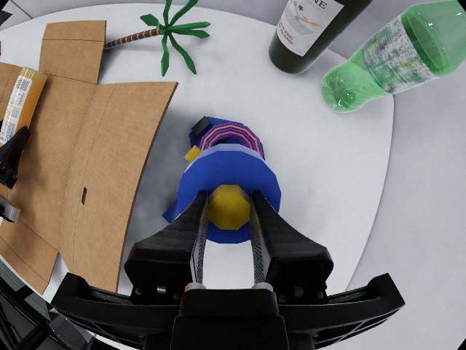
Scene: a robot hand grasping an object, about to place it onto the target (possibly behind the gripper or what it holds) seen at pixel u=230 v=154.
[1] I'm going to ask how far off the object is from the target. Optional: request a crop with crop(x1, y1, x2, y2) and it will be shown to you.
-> crop(120, 60, 340, 280)
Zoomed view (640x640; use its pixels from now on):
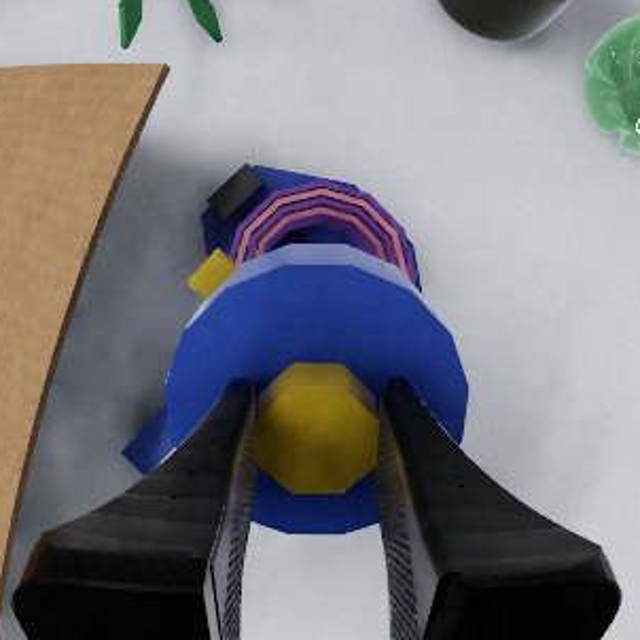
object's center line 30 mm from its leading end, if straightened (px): [324, 385]
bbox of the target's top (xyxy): [225, 181, 415, 371]
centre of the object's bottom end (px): [316, 371]
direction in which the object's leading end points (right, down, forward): [-0.02, -0.32, 0.95]

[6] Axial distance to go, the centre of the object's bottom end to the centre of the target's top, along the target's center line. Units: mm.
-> Unclear from nearly end-on: probably 26 to 45 mm. A side view would settle it.

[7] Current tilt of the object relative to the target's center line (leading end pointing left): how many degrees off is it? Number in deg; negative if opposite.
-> -3

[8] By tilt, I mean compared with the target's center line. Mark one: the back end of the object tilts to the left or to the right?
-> left

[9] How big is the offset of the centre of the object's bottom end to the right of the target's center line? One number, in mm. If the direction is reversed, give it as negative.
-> -3.1

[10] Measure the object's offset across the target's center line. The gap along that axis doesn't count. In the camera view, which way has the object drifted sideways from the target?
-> To the left

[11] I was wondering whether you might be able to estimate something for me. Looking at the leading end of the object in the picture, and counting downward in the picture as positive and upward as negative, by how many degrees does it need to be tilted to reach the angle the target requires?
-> +17°
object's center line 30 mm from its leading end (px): [316, 422]
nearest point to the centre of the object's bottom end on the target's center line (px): [328, 268]

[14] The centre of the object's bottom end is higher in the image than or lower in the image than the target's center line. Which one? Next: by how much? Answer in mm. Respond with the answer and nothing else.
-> lower, 28.2 mm
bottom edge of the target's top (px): [321, 373]
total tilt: 17°
